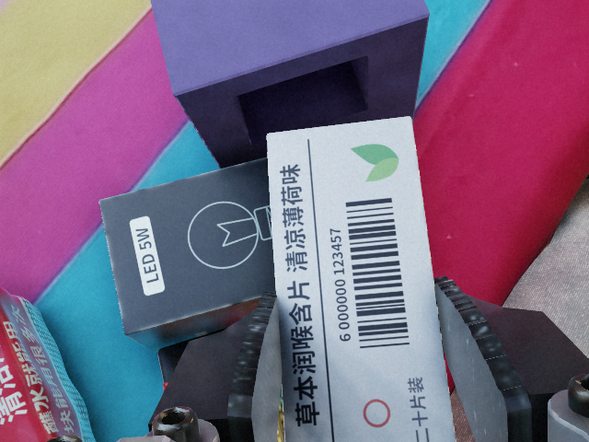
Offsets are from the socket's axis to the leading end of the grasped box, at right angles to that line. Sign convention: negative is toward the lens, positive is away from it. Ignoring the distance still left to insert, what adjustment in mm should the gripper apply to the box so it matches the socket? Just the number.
4.1
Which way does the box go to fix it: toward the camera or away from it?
Away from the camera, 4.1 mm.
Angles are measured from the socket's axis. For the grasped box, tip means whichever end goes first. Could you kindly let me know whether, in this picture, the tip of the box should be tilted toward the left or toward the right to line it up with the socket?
The tip should be tilted toward the left.
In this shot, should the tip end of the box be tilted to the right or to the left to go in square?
It should be tilted to the left.
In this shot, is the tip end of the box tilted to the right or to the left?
It's tilted to the right.
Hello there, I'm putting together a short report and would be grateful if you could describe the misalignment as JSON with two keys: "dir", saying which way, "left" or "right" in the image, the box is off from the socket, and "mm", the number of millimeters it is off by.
{"dir": "right", "mm": 5.4}
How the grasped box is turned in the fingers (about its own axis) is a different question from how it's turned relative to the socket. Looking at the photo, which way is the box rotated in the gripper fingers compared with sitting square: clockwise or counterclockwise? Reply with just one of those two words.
counterclockwise
